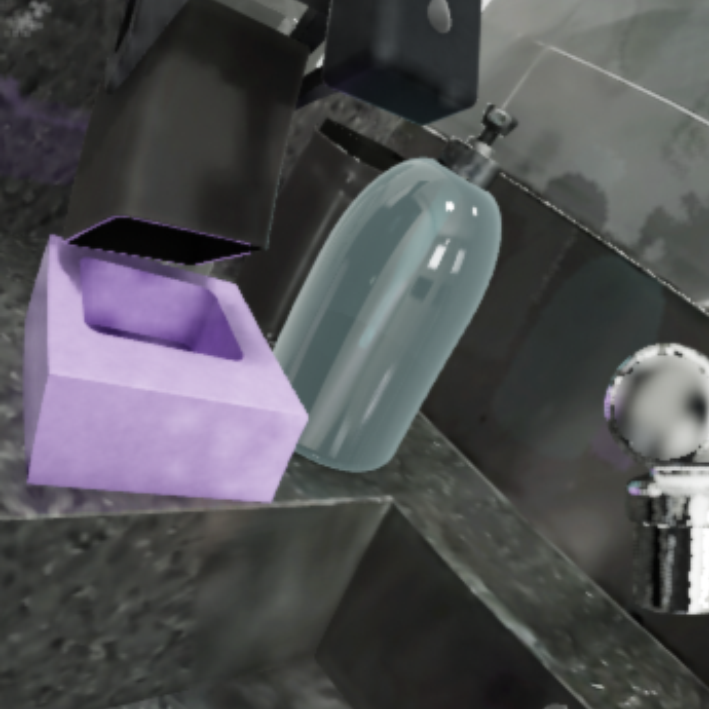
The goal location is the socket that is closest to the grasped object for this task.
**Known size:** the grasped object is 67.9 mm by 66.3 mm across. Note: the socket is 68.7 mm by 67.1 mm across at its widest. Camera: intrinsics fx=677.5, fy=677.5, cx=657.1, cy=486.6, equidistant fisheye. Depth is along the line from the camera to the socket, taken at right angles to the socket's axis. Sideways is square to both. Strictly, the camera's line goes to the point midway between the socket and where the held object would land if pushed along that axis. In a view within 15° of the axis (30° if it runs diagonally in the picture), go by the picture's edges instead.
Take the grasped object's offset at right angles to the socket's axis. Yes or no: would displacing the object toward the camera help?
No

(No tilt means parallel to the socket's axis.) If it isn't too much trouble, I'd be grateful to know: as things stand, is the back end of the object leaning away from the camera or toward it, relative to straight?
Away

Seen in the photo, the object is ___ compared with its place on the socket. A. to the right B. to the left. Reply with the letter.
B

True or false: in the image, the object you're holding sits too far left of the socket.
True

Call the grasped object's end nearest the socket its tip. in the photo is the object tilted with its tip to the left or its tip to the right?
right
